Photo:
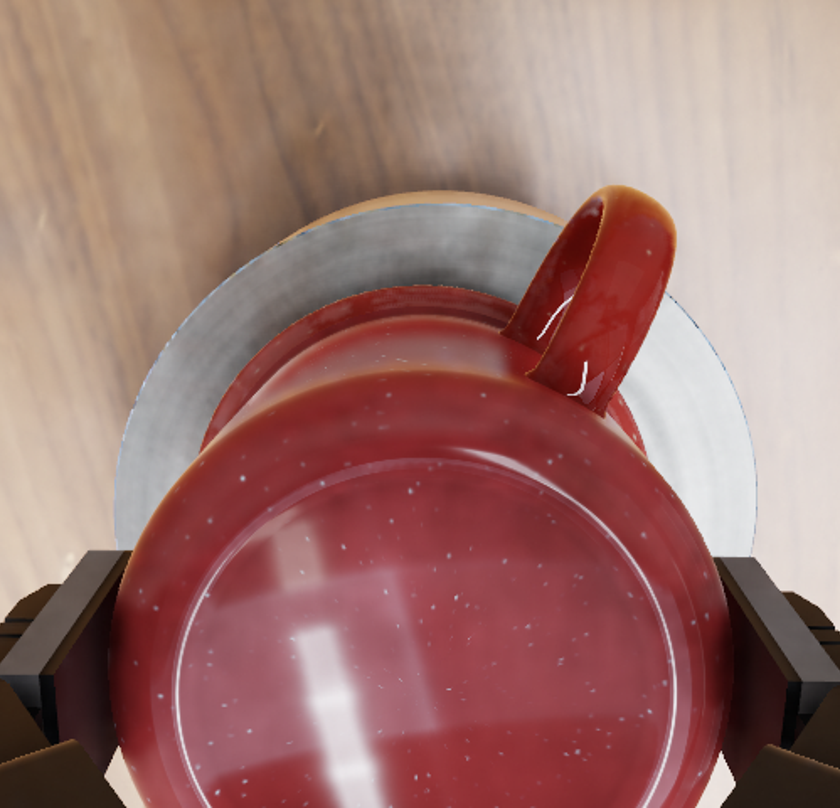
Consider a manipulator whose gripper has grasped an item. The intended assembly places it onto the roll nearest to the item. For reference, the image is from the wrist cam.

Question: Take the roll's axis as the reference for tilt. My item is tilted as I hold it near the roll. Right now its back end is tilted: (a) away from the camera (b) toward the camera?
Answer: b

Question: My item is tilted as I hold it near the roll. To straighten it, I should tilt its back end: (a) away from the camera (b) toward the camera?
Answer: a

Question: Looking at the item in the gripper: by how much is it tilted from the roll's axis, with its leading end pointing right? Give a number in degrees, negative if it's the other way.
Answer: -1

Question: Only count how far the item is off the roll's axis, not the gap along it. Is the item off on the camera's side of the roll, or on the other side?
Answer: the camera's side

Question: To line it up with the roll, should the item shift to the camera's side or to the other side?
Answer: the other side

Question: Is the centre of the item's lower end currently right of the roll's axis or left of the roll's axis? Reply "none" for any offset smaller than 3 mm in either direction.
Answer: none

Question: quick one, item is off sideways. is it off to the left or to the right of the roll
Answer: to the left

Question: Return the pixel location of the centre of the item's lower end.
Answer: (423, 514)

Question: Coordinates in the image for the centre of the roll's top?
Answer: (434, 534)

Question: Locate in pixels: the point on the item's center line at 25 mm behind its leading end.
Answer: (423, 555)

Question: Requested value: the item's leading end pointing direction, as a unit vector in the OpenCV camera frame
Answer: [-0.01, -0.18, 0.98]

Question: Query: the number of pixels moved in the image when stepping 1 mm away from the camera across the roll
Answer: 4.3

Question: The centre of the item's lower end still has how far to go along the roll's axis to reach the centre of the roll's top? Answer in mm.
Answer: 16.1 mm

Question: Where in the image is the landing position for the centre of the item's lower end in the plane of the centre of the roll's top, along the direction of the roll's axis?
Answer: (424, 487)

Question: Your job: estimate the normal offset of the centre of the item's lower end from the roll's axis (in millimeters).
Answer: 10.8
